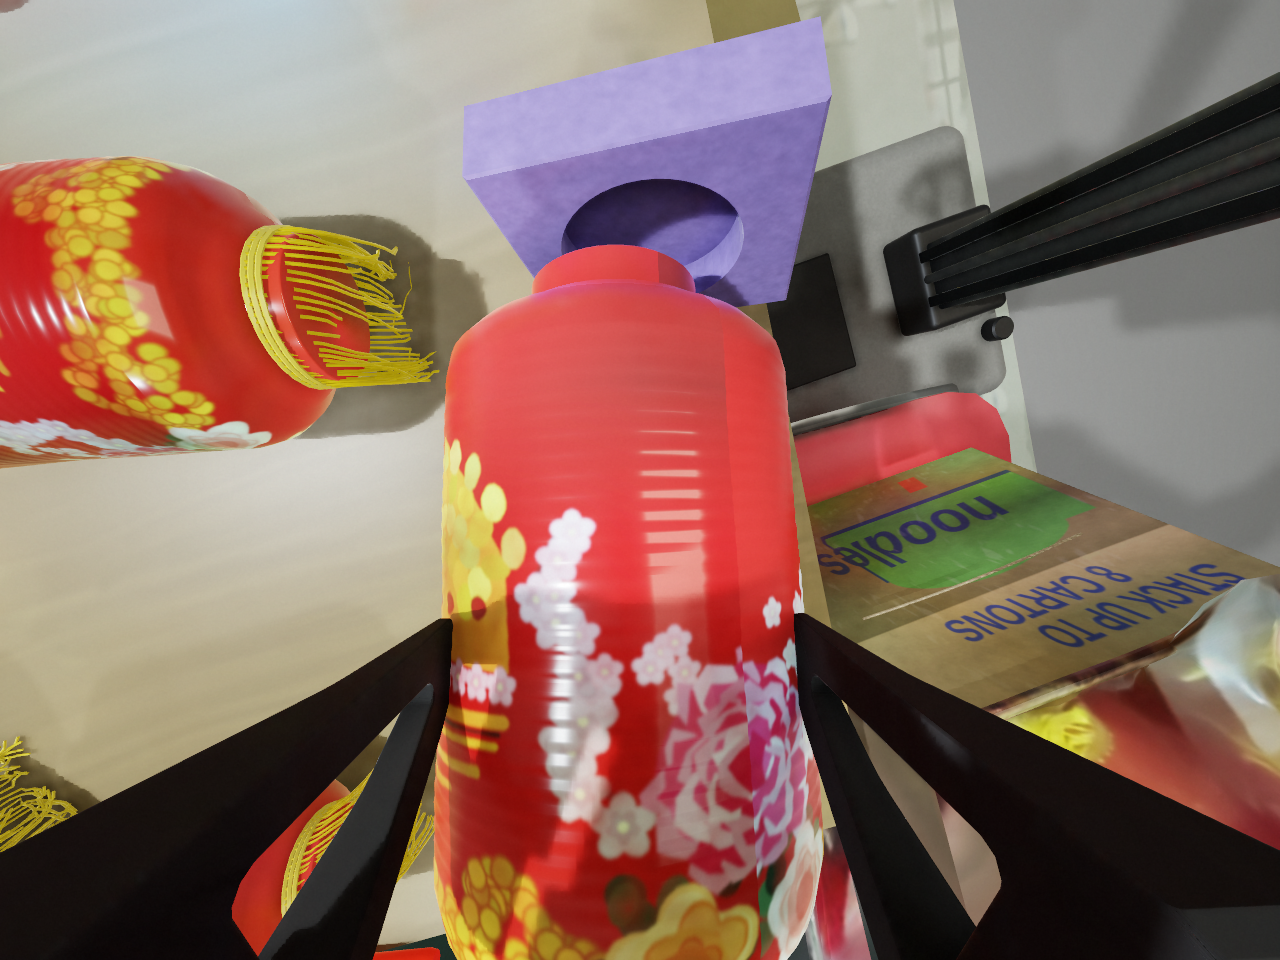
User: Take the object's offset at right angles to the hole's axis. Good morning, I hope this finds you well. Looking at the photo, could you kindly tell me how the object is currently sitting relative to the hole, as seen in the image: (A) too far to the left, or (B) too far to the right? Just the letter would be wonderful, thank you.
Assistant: A
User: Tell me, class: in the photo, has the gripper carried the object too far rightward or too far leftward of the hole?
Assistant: It has carried it too far leftward.
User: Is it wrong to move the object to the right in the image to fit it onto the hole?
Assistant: No
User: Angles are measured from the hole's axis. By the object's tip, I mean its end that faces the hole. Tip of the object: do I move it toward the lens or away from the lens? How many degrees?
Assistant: Away from the lens, 3°
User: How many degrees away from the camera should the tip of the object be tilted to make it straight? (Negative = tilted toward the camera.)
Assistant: 3°
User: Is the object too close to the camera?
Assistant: No.
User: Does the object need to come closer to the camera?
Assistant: Yes.
